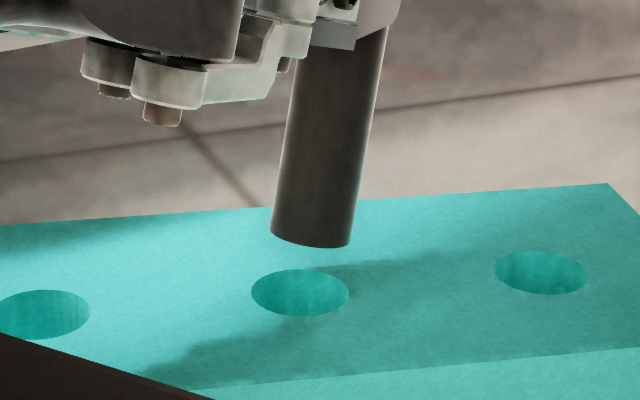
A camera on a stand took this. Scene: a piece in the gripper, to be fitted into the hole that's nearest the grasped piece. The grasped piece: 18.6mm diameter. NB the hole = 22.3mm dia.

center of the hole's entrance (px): (300, 292)
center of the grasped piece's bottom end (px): (309, 235)
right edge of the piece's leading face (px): (350, 242)
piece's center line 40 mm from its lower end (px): (339, 63)
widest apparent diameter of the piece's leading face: 82 px
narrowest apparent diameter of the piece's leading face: 23 px
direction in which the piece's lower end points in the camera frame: [-0.16, 0.95, 0.25]
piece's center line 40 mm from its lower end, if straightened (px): (314, 69)
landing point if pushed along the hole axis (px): (308, 283)
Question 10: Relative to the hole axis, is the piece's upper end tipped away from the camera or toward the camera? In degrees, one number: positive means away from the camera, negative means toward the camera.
+10
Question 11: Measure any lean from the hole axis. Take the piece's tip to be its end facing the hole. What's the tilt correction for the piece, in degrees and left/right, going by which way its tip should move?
8° right
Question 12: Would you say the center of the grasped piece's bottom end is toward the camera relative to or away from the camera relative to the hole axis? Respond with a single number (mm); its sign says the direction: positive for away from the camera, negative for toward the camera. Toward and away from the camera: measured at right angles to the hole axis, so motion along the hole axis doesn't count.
+4.1
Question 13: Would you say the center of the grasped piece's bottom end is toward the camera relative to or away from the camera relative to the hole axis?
away
